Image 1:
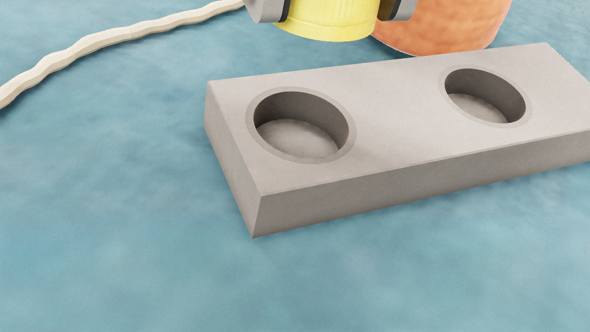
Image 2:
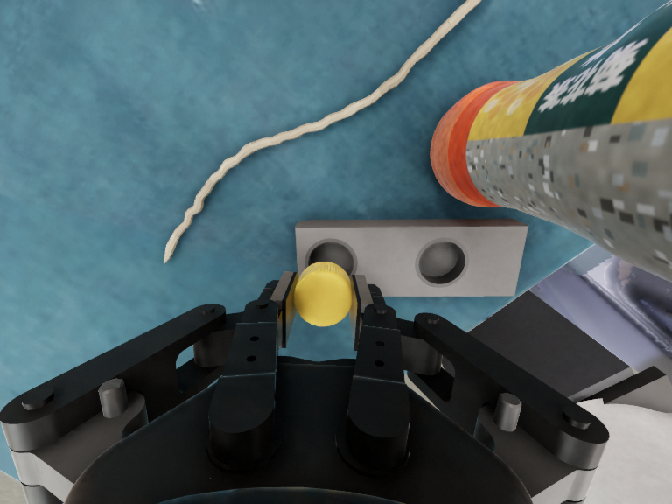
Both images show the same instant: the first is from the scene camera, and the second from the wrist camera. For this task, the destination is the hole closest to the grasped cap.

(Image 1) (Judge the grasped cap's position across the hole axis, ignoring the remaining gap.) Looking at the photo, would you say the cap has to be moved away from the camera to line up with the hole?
Yes
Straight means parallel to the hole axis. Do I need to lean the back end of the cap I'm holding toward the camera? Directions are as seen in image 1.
Yes.
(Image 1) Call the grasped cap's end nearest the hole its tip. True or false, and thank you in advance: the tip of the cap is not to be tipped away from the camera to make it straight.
False
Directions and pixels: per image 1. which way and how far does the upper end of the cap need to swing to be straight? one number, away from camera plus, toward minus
-9.3°
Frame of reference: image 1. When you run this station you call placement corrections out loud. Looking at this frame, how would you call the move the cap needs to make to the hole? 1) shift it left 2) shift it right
2
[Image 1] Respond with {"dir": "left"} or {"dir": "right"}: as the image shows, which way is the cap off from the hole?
{"dir": "left"}
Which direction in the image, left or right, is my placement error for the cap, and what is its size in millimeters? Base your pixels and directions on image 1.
Left, 2.3 mm
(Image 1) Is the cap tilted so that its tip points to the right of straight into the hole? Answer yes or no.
yes
